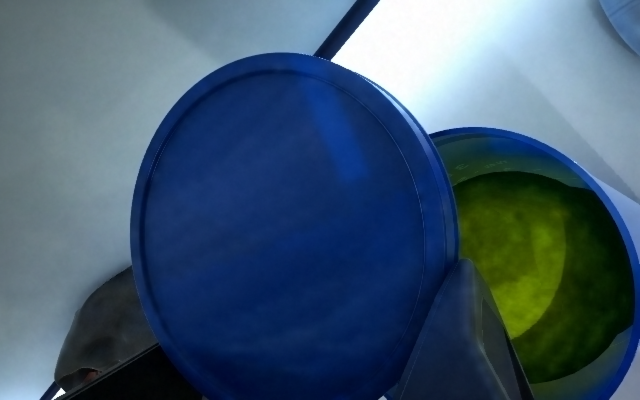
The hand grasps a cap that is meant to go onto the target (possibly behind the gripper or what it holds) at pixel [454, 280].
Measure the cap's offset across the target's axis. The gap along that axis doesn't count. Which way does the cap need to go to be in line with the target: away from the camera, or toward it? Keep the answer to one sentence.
It needs to go toward the camera.
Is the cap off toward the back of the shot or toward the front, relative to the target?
Toward the back
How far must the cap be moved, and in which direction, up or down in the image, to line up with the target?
12.8 mm down
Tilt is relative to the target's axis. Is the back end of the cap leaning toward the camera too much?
Yes
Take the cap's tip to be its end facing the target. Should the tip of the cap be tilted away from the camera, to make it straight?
No
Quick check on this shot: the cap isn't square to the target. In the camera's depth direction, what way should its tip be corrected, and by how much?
Toward the camera, 11.4°
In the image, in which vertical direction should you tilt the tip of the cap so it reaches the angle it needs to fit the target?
Down
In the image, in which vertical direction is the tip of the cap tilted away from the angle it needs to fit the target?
Up
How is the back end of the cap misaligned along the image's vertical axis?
Tilted down
